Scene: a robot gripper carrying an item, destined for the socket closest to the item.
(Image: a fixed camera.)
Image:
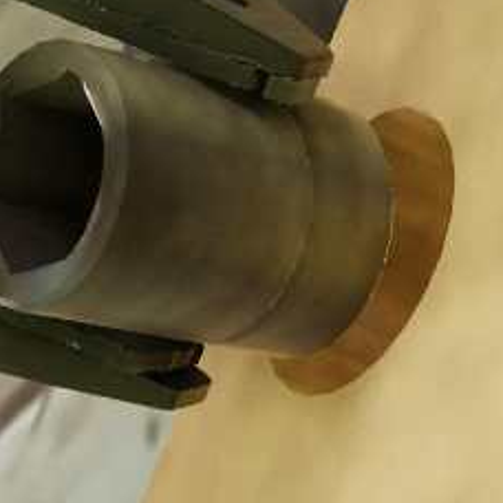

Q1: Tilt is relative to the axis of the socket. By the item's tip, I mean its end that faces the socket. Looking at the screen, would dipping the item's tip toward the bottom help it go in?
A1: Yes
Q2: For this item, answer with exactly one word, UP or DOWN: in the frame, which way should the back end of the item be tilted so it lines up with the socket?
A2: UP
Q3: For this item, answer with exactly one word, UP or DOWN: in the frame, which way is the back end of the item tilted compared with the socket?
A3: DOWN
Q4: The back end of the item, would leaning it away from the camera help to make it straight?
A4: Yes
